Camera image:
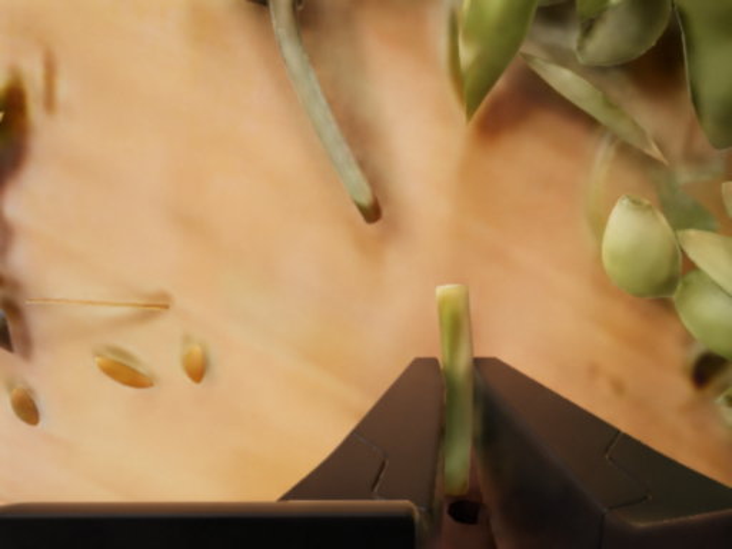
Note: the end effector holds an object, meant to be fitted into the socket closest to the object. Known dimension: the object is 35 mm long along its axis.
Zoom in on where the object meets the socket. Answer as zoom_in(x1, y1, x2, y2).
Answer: zoom_in(270, 249, 570, 549)
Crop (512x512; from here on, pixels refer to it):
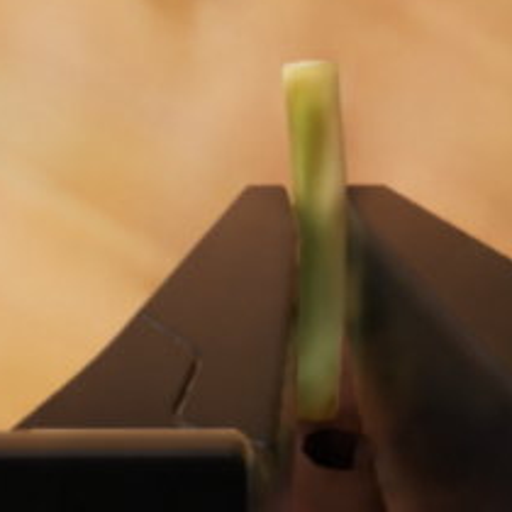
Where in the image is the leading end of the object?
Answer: (311, 411)
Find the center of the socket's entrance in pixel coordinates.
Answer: (336, 448)
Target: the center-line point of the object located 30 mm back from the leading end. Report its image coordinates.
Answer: (311, 110)
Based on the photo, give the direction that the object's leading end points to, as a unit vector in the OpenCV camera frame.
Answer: [0.01, 1.00, 0.09]
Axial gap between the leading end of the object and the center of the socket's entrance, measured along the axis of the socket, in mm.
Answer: 2 mm
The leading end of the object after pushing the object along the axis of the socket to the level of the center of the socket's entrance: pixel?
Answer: (310, 425)
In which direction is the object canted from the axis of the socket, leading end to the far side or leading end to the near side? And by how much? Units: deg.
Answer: near side, 11°
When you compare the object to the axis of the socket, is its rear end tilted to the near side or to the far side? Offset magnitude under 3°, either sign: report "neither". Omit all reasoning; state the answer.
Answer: far side
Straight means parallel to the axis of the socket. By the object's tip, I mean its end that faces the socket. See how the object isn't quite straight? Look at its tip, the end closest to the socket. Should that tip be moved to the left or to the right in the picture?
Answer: Left
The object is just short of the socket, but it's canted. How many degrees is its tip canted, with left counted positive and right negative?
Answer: -6°
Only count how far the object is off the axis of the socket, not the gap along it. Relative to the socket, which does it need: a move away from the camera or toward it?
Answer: toward
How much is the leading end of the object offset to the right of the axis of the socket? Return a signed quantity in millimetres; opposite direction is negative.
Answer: -3
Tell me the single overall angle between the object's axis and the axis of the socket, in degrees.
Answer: 13°
